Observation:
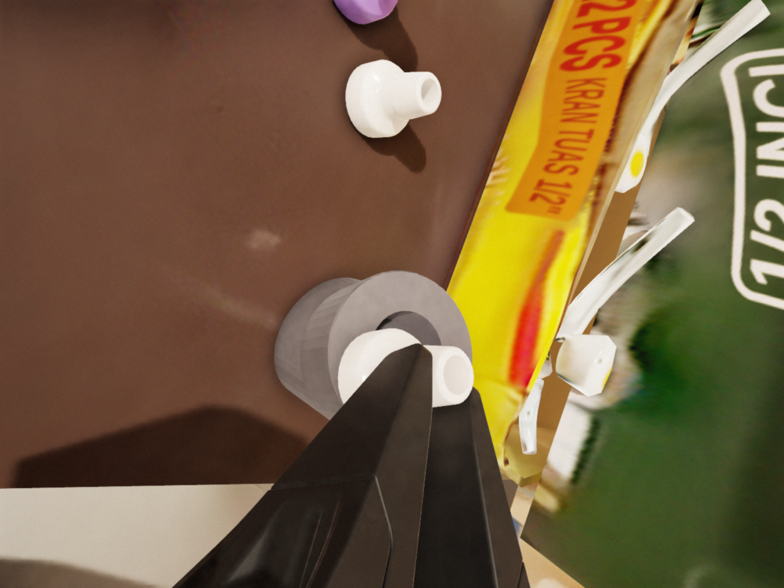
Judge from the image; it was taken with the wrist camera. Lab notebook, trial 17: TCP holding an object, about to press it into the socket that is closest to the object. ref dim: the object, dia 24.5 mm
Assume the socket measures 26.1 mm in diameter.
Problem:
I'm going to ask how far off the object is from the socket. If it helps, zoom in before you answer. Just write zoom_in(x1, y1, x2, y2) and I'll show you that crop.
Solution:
zoom_in(200, 190, 560, 550)
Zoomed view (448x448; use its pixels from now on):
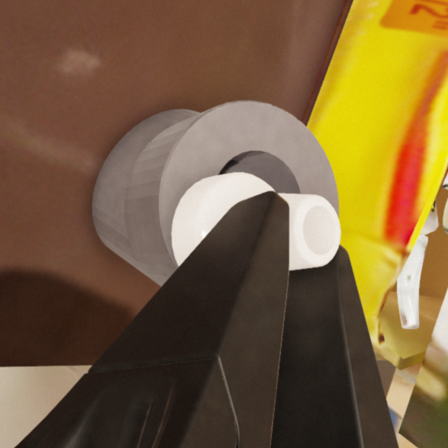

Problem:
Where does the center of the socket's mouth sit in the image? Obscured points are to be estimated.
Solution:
(259, 203)

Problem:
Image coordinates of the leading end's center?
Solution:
(219, 234)

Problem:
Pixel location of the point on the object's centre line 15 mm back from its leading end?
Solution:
(267, 232)

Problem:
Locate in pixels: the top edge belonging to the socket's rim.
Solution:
(256, 150)

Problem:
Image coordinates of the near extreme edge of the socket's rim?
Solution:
(211, 204)

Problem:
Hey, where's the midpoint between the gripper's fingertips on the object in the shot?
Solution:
(282, 221)

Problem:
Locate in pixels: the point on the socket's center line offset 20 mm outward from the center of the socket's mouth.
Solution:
(309, 198)

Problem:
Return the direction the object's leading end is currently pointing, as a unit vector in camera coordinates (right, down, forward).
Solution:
[-0.64, 0.17, 0.75]

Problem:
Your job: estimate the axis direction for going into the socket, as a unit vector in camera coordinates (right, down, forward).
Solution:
[-0.50, 0.16, 0.85]

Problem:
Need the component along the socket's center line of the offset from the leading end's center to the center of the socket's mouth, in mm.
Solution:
10.2 mm

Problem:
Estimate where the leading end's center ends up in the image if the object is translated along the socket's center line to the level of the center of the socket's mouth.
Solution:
(198, 233)

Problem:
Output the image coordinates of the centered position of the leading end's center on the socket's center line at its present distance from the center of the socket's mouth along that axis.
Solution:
(282, 201)

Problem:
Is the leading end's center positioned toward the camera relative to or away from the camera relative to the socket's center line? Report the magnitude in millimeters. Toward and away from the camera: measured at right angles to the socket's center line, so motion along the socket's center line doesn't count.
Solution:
toward, 16.9 mm

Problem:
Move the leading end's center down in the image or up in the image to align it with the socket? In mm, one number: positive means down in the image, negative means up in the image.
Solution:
-6.6

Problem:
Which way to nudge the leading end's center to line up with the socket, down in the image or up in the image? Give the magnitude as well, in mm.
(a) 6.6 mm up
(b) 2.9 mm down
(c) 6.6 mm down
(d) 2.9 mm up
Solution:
a

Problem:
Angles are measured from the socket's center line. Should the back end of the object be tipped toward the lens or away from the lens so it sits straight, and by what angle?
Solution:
Toward the lens, 10°

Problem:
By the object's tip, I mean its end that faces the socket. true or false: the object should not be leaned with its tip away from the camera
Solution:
false

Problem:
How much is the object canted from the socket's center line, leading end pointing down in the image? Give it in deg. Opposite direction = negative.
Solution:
1

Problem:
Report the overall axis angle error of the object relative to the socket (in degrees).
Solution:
10 degrees
